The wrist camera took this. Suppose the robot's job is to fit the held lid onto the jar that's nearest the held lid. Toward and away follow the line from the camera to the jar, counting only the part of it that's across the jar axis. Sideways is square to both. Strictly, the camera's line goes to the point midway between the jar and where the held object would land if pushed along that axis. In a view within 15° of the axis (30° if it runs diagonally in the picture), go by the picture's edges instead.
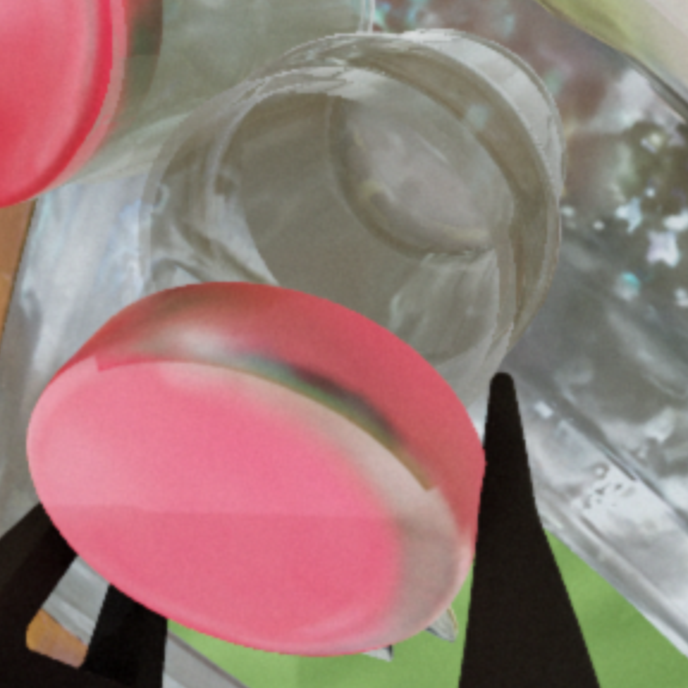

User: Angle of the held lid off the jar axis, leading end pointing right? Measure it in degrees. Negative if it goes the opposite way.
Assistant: -8

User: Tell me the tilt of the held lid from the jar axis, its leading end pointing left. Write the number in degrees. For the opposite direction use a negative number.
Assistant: 8

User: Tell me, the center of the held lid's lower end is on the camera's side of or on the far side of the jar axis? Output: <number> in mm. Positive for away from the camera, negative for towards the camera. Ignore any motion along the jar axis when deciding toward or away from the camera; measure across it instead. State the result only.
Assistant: 24

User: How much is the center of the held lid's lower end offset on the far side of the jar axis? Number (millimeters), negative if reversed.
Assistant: 24

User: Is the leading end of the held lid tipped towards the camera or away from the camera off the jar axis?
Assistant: towards

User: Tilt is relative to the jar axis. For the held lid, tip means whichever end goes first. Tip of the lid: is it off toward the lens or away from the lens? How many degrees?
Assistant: Toward the lens, 3°

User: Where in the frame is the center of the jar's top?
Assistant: (308, 280)

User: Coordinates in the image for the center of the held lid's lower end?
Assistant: (265, 464)

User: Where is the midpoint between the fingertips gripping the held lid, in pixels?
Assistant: (317, 398)

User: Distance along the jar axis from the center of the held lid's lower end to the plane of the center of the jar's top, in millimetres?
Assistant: 13 mm

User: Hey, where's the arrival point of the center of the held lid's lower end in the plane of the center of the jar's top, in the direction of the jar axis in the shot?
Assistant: (296, 422)

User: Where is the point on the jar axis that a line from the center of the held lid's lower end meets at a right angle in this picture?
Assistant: (275, 313)
